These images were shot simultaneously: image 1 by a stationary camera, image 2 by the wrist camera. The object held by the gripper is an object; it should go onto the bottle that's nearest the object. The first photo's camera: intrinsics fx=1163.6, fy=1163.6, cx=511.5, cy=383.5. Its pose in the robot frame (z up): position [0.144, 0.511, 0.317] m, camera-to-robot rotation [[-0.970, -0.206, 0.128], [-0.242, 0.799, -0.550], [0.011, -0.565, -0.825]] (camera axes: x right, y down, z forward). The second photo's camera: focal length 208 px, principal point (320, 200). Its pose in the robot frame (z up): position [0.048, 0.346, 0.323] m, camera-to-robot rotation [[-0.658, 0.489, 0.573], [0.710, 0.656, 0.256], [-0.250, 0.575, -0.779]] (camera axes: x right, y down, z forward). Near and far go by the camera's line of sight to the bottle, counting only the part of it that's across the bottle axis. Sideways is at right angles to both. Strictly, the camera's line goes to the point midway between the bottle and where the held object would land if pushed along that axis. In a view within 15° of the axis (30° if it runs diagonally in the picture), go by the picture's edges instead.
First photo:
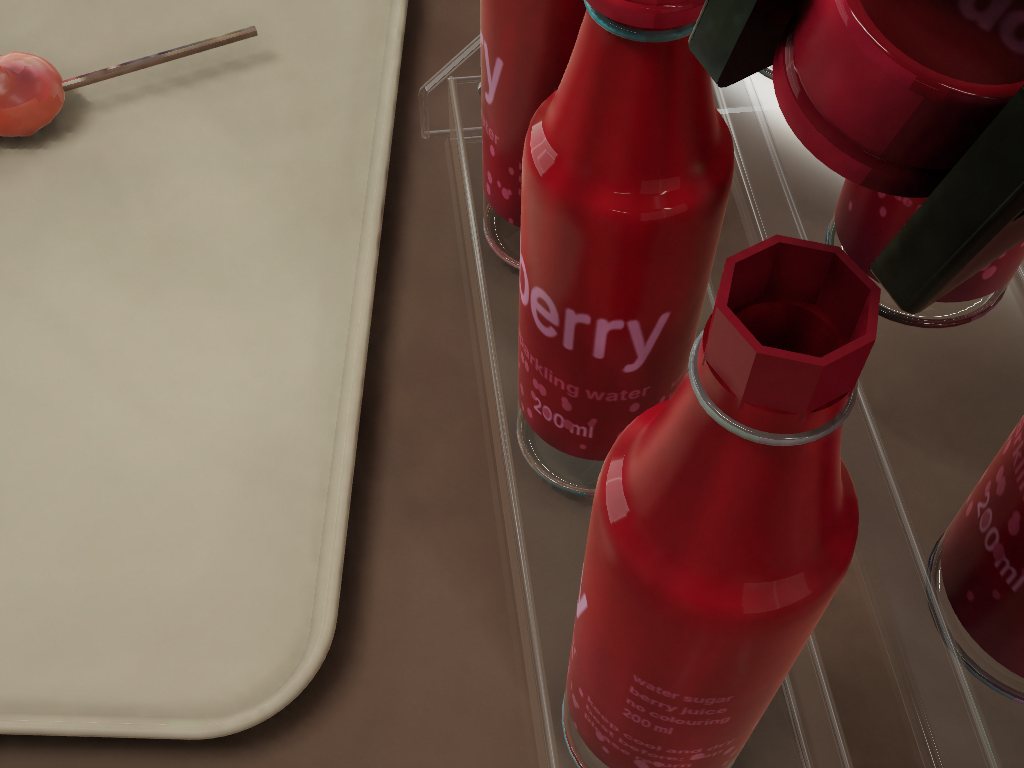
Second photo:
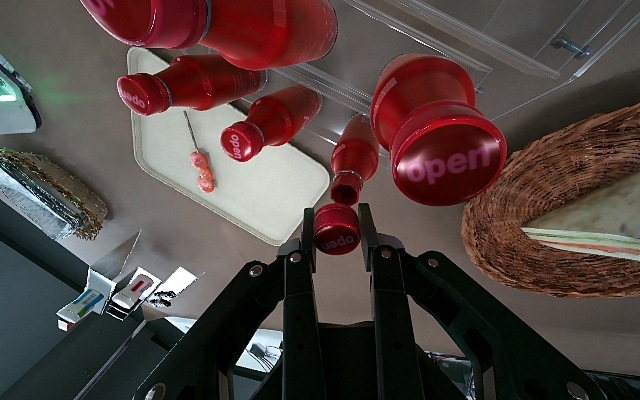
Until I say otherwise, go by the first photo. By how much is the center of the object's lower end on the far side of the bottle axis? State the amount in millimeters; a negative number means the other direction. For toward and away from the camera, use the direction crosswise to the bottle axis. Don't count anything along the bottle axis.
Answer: 3.4
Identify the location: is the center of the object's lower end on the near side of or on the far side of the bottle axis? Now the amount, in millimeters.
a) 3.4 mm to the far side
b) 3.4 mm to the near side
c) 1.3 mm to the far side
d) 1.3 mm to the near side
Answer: a
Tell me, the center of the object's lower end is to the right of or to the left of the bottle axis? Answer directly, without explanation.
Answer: Right
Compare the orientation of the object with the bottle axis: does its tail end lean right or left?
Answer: Right
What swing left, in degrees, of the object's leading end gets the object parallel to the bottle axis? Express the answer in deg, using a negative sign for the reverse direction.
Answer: -11.1
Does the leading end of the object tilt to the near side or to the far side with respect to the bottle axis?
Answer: Far side
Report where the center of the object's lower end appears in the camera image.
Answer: (891, 92)
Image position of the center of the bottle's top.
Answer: (799, 298)
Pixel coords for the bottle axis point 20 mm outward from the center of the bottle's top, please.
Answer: (832, 200)
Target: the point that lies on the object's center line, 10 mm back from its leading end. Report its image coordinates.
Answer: (930, 36)
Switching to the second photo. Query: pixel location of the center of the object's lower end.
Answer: (335, 221)
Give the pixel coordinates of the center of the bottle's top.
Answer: (344, 195)
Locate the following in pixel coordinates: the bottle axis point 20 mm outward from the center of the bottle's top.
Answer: (340, 210)
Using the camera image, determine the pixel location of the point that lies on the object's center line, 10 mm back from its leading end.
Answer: (336, 232)
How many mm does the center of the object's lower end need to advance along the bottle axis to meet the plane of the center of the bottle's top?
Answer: 36.1 mm
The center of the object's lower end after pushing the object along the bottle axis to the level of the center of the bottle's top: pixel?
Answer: (344, 191)
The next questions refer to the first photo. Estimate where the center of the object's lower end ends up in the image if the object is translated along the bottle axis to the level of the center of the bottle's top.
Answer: (821, 285)
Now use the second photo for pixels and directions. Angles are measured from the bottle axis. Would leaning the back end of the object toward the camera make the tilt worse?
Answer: Yes
